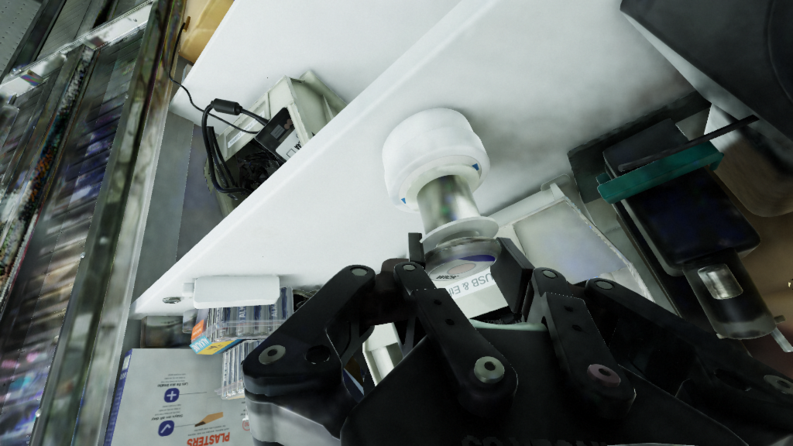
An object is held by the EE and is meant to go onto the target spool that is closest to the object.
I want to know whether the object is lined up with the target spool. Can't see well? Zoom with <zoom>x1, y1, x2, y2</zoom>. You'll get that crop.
<zoom>360, 160, 530, 330</zoom>
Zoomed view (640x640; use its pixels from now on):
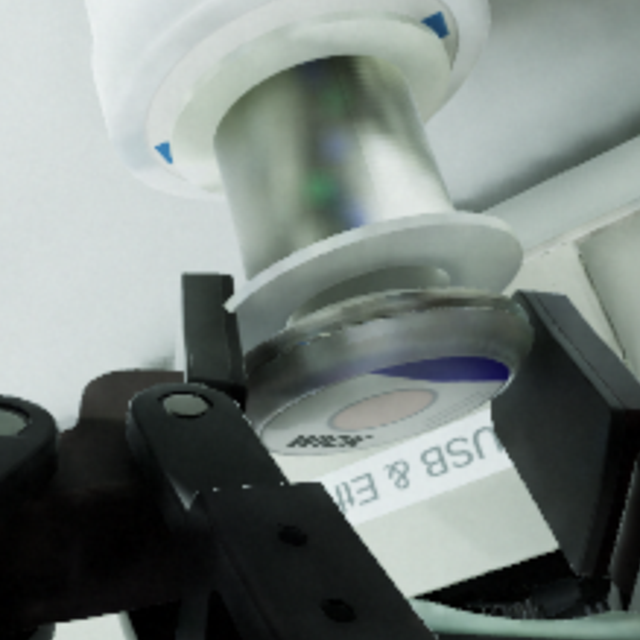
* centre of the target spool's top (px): (369, 309)
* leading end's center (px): (358, 333)
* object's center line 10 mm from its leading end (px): (379, 401)
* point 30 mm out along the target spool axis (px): (441, 528)
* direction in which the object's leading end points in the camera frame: [-0.20, -0.87, 0.46]
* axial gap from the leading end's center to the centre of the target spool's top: 0.8 mm
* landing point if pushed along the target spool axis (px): (356, 328)
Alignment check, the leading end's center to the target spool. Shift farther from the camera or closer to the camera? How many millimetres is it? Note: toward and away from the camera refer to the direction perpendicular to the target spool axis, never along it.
closer, 5.9 mm
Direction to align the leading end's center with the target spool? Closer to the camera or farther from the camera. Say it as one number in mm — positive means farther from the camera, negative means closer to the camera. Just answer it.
-5.9
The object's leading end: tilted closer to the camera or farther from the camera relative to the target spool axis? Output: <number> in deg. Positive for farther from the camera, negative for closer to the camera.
-0.1
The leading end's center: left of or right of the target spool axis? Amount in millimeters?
left, 2.4 mm
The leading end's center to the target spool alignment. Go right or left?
right
